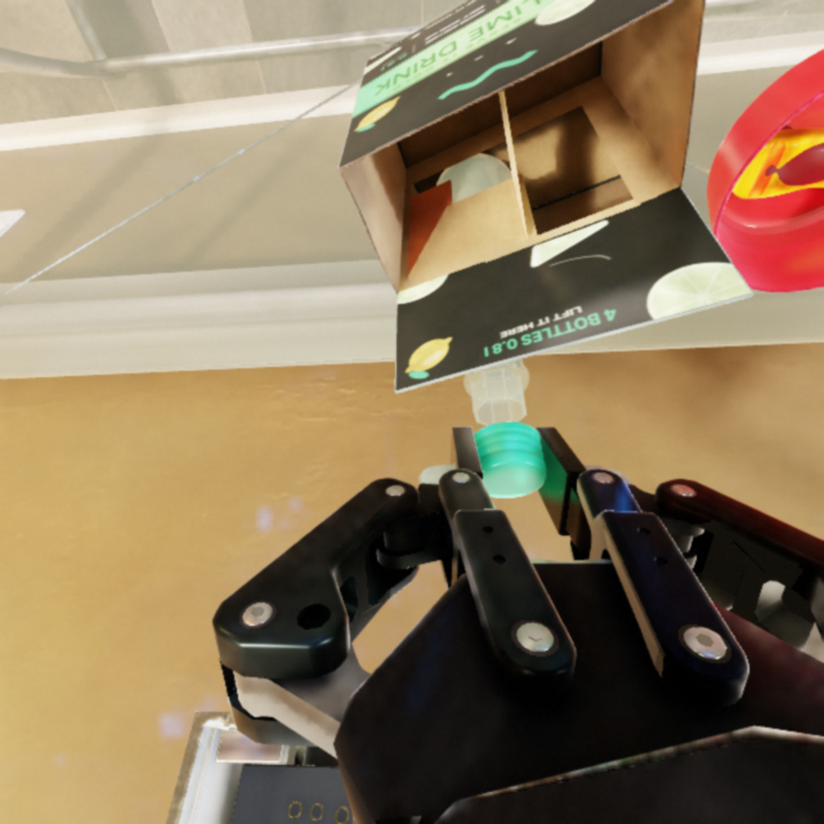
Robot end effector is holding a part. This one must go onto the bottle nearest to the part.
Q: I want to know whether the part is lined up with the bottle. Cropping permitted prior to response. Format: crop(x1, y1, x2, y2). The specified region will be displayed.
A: crop(420, 360, 570, 510)
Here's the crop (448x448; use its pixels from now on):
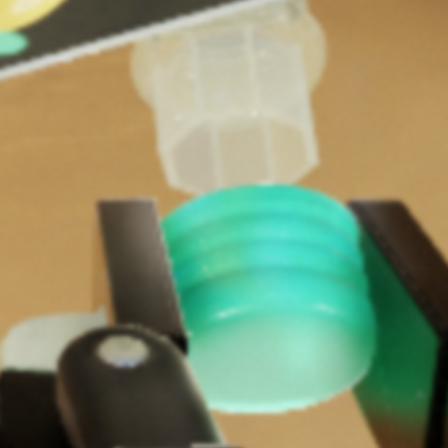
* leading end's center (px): (250, 242)
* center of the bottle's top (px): (238, 156)
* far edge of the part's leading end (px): (256, 298)
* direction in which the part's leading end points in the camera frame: [0.00, -0.79, 0.61]
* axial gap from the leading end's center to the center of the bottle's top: 11.9 mm
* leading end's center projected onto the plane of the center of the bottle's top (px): (241, 163)
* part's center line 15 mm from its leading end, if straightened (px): (263, 352)
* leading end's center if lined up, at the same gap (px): (248, 235)
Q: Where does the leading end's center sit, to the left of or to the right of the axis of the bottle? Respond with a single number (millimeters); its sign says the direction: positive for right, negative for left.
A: 0.2
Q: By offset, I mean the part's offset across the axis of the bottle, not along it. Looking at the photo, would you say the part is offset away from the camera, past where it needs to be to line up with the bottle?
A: Yes
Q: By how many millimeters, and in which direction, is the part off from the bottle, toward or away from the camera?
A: 1.5 mm away from the camera
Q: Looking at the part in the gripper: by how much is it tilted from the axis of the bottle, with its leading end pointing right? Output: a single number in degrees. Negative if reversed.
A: -1
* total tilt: 1°
